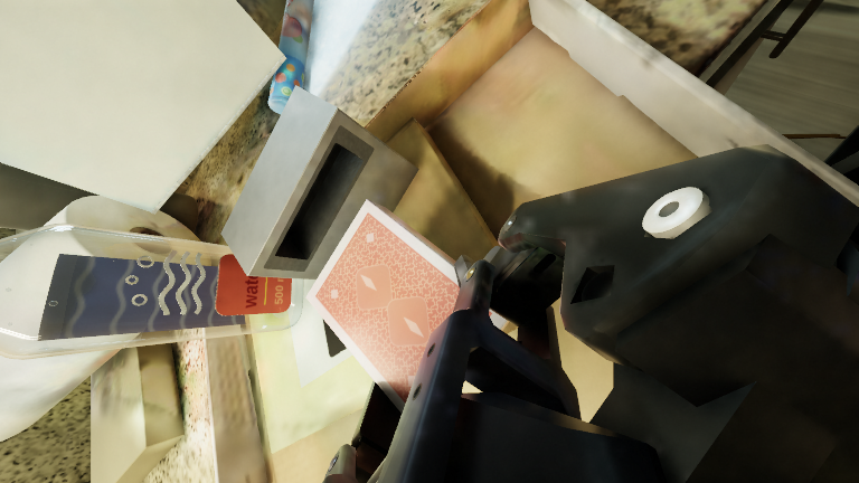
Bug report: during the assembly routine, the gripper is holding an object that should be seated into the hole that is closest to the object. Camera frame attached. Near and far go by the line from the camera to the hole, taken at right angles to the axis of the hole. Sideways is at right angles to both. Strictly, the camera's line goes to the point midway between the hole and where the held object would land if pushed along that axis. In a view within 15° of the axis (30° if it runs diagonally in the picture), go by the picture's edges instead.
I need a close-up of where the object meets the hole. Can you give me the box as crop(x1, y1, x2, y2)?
crop(140, 50, 490, 400)
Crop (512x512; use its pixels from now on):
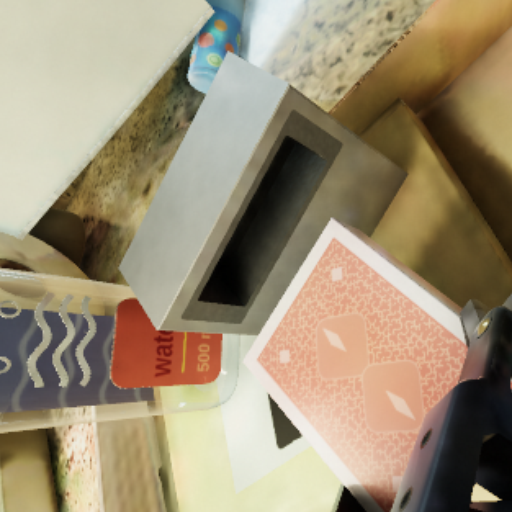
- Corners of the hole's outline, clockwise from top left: (286, 134), (328, 160), (245, 306), (195, 300)
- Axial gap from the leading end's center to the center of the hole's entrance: 18.1 mm
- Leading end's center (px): (301, 293)
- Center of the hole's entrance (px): (263, 228)
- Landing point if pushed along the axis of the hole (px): (277, 270)
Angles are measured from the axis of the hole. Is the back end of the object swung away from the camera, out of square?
Yes
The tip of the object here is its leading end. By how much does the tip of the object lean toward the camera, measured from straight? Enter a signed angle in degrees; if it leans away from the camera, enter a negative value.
4°
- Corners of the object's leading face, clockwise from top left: (331, 216), (359, 229), (275, 360), (240, 361)
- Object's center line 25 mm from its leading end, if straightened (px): (339, 331)
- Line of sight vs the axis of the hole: 39°
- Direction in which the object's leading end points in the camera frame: [-0.72, -0.55, 0.43]
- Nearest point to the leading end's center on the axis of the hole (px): (289, 252)
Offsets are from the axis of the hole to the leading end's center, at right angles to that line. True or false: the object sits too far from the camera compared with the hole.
True
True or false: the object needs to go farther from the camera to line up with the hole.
False
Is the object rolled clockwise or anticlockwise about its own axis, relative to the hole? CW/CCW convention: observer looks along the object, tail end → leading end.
Clockwise
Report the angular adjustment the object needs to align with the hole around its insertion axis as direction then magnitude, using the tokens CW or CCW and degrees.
CCW 2
